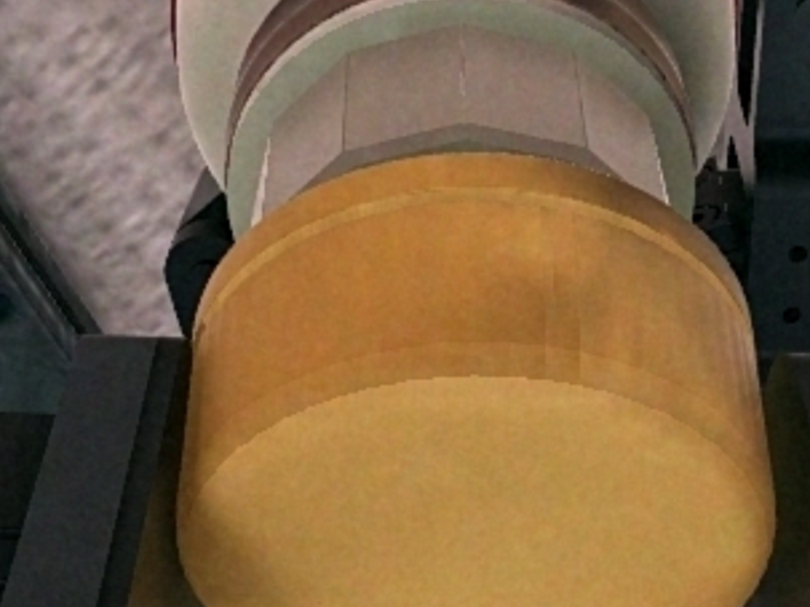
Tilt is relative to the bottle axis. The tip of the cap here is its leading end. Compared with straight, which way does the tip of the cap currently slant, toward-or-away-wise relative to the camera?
Toward the camera
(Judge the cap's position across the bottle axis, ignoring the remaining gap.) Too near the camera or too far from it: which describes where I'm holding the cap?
Too near the camera.
